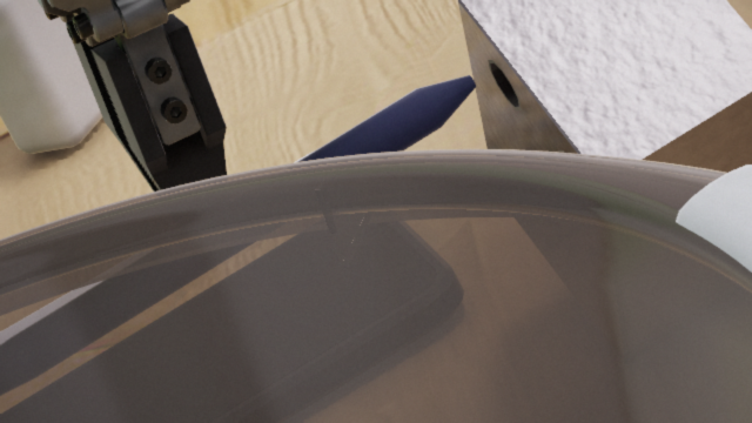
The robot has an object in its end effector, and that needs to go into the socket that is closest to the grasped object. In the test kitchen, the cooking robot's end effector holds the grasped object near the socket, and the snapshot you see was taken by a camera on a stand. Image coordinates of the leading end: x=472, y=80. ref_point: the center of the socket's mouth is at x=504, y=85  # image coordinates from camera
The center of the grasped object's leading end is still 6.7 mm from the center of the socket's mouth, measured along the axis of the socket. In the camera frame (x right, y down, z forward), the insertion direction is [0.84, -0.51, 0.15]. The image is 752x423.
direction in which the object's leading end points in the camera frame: [0.84, -0.52, 0.15]
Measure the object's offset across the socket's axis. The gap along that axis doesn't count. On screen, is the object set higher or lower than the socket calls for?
higher
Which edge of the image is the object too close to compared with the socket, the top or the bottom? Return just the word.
top
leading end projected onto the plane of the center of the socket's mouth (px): x=496, y=66
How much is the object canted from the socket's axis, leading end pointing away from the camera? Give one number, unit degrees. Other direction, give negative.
0
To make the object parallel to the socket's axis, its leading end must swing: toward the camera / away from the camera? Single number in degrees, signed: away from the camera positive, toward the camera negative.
0
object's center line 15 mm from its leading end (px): x=419, y=113
